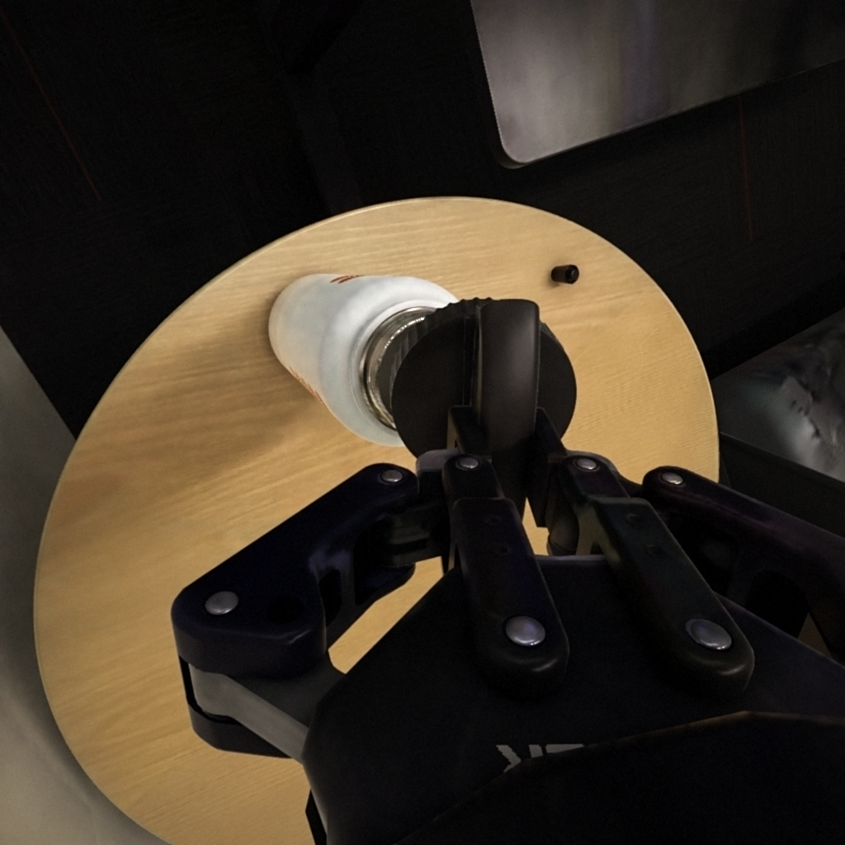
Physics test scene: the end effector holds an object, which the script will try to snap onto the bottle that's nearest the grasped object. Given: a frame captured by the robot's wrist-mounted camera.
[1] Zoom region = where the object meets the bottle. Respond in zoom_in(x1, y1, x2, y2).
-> zoom_in(310, 140, 690, 520)
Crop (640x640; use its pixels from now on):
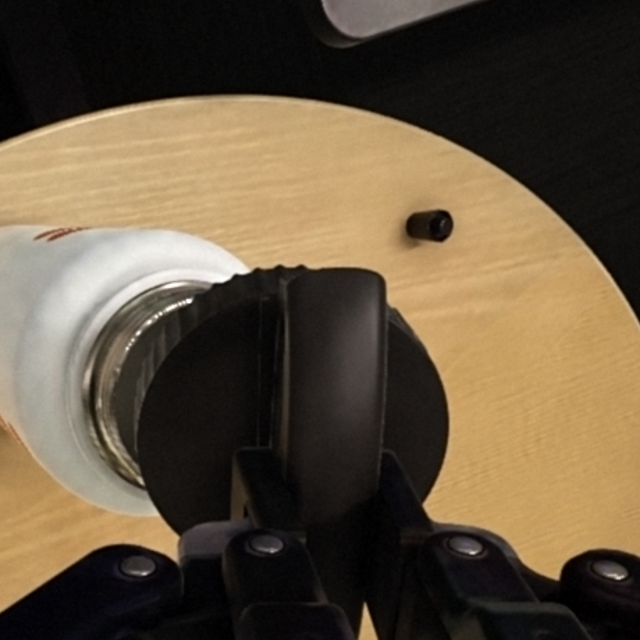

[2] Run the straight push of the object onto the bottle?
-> Not yet. Swing the object's tail end 19° toward the top of the picture and 15° further from the camera, pivoting on its leading end. Move the object 5 mm toward the bottom of the picture and 2 mm further from the camera. Then slide it straight on.
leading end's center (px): (281, 408)
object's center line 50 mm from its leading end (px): (314, 511)
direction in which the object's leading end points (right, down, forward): [-0.03, -0.45, 0.89]
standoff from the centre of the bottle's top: 43 mm
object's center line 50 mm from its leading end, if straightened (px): (410, 457)
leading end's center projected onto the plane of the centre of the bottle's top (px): (208, 380)
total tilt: 24°
